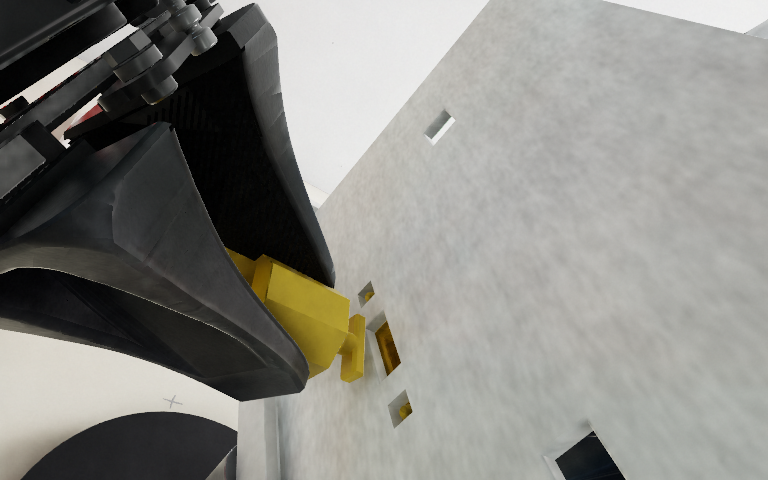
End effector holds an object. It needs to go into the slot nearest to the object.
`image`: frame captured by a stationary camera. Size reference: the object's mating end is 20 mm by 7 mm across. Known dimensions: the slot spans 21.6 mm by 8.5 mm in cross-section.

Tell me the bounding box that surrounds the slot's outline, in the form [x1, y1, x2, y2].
[364, 309, 399, 381]

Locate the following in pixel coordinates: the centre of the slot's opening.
[380, 343]

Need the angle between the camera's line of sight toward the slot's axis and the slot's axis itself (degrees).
54.5°

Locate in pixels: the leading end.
[359, 349]

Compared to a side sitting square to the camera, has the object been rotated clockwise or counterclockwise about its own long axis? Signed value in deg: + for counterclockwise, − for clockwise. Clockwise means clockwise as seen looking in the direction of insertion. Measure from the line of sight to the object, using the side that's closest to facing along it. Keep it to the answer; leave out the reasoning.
+33.8

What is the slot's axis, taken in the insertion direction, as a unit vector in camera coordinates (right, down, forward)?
[0.74, 0.45, 0.50]

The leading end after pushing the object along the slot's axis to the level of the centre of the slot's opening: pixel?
[366, 352]

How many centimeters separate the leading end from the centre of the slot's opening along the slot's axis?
0.29 cm

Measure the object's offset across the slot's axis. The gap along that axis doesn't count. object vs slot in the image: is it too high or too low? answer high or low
low

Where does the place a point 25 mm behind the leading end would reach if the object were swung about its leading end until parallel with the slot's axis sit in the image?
[289, 318]

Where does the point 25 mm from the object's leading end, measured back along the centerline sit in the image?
[288, 319]

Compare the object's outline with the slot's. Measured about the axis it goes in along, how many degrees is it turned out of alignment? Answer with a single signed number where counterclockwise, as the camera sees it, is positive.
-20.3 degrees

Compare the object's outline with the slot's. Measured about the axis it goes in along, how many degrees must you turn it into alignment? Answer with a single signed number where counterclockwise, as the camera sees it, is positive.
+20.3 degrees

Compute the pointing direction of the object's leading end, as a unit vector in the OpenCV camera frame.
[0.75, 0.44, 0.50]

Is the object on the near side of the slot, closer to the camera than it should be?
No

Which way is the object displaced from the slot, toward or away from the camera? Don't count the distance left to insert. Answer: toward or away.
away

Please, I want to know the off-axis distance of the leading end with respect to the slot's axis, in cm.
0.62 cm
